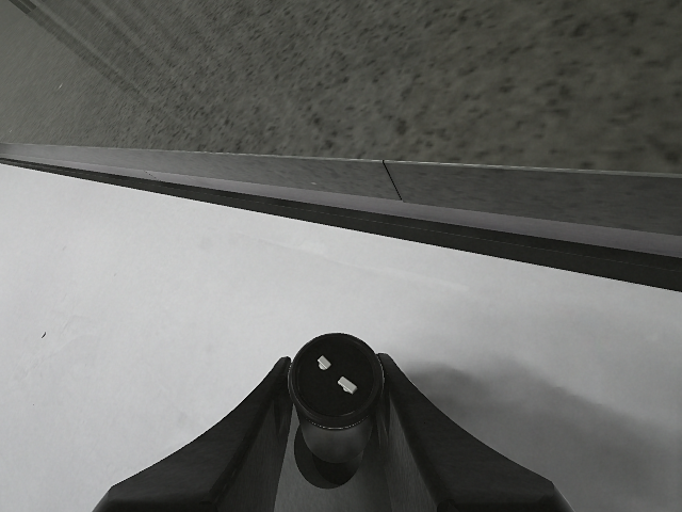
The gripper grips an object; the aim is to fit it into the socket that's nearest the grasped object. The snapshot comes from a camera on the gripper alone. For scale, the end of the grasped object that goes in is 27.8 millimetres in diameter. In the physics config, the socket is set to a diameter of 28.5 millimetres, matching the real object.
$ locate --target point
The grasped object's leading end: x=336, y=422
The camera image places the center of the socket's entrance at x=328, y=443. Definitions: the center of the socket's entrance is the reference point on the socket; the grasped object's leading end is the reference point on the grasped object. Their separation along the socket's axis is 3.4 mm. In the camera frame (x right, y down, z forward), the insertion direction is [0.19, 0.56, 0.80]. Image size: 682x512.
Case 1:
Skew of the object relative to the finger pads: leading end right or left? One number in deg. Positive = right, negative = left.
0
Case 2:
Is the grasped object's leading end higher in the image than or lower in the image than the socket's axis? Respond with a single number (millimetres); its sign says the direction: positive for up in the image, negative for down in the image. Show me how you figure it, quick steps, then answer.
Leading end at x=336, y=422, socket at x=328, y=443
Gap along the axis ≈ 3.4 mm
Pushed straight in, it lands at x=338, y=423
Its miss has a component of 19.6 px up in the image
Scale that way ≈ 2.87 px/mm
Offset = 19.6 / 2.87 = 6.8 mm
Answer: 6.8
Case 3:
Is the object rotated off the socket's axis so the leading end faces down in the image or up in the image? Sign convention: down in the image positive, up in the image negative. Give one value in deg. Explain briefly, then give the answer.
Leading end at x=336, y=422
30 mm back along its center line: x=336, y=392
If it were straight, that would be at x=318, y=412
The difference has a component of 19.9 px up in the image
At about 3.38 px/mm, that's 19.9 / 3.38 = 5.9 mm
Its rear end leans asin(5.9 / 30) = 11° that way, so its leading end points down in the image
Answer: 11
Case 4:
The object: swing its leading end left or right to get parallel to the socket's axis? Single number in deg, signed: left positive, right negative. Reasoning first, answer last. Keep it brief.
Leading end at x=336, y=422
30 mm back along its center line: x=336, y=392
If it were straight, that would be at x=318, y=412
The difference has a component of 16.8 px right
At about 3.0 px/mm, that's 16.8 / 3.0 = 5.6 mm
Its rear end leans asin(5.6 / 30) = 11° that way, so its leading end points left
Answer: -11
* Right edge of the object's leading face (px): x=371, y=424
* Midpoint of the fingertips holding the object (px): x=336, y=372
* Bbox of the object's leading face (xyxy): [302, 388, 371, 464]
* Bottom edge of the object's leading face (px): x=336, y=464
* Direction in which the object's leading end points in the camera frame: [0.00, 0.72, 0.69]
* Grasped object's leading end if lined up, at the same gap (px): x=326, y=443
